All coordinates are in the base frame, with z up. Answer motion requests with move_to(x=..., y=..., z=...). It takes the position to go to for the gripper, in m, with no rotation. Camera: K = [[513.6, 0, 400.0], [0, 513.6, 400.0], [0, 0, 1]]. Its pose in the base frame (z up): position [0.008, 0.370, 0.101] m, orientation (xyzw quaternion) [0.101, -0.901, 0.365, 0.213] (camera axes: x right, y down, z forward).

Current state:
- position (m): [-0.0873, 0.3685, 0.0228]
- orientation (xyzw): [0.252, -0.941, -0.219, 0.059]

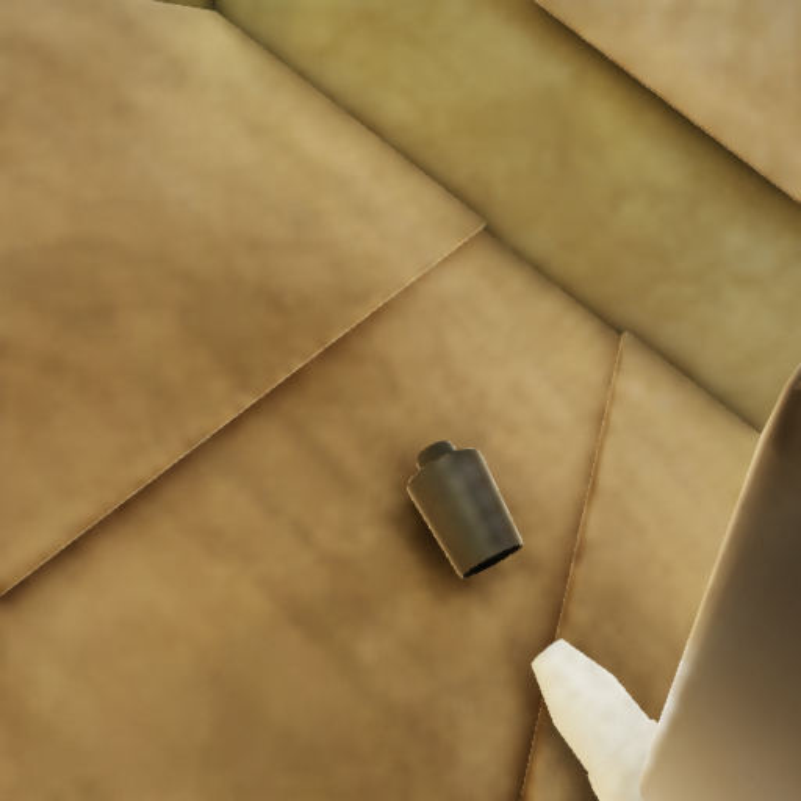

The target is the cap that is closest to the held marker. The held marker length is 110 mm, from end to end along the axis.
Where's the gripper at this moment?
[-0.0873, 0.3685, 0.0228]
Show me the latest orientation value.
[0.252, -0.941, -0.219, 0.059]
